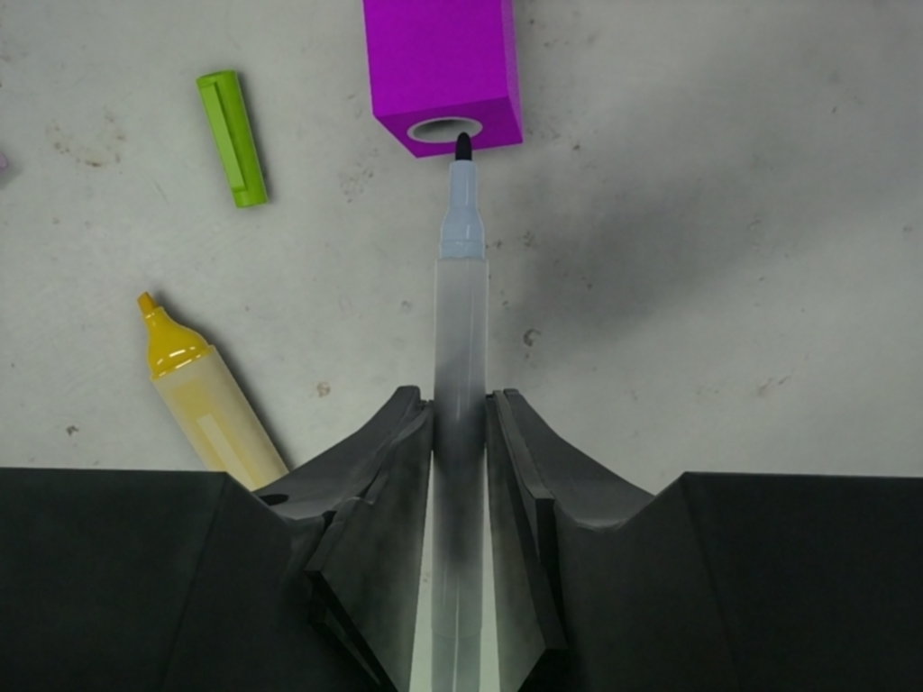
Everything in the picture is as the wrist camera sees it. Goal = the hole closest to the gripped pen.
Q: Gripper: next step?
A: Tilt the gripped pen's tail end 6 degrees right, pivoting on its leading end. Move the gripped pen 4.6 mm left and 3.5 mm farther from the camera. Then guide it straight in.
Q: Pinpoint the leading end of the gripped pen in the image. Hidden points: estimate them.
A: [463, 132]
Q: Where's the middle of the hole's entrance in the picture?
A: [444, 130]
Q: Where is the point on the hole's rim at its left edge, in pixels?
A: [412, 133]
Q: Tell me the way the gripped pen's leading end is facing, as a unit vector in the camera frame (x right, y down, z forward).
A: [0.02, -1.00, -0.03]
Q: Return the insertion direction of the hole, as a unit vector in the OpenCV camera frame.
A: [-0.08, -1.00, -0.03]
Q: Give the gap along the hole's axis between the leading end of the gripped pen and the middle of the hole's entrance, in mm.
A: 1.9
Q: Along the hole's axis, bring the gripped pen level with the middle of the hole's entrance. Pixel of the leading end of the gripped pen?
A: [463, 124]
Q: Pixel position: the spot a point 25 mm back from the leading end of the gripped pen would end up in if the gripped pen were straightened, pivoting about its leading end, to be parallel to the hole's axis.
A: [472, 235]
